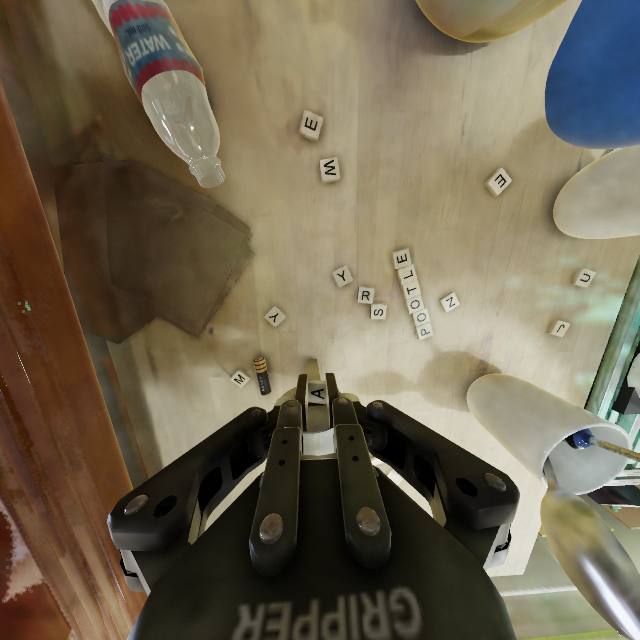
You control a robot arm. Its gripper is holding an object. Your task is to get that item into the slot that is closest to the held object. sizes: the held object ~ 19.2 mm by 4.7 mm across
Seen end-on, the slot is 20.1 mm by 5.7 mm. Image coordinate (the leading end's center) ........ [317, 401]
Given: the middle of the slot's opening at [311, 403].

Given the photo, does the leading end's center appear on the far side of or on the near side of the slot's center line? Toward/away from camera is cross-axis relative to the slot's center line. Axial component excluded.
Near side

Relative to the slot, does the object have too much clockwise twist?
Yes.

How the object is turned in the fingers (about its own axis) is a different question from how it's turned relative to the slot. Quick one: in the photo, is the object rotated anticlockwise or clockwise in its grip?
It's rotated clockwise in its grip.

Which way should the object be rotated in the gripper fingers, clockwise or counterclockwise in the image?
Counterclockwise
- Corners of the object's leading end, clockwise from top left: [307, 398], [329, 401], [328, 405], [306, 402]
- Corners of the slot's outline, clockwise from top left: [299, 401], [323, 400], [323, 405], [299, 406]
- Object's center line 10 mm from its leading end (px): [317, 391]
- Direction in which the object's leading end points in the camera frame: [0.02, 0.96, 0.27]
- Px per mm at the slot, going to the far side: 0.8

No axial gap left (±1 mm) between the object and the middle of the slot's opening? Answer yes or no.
No
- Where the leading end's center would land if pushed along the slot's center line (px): [318, 405]
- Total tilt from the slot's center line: 2°
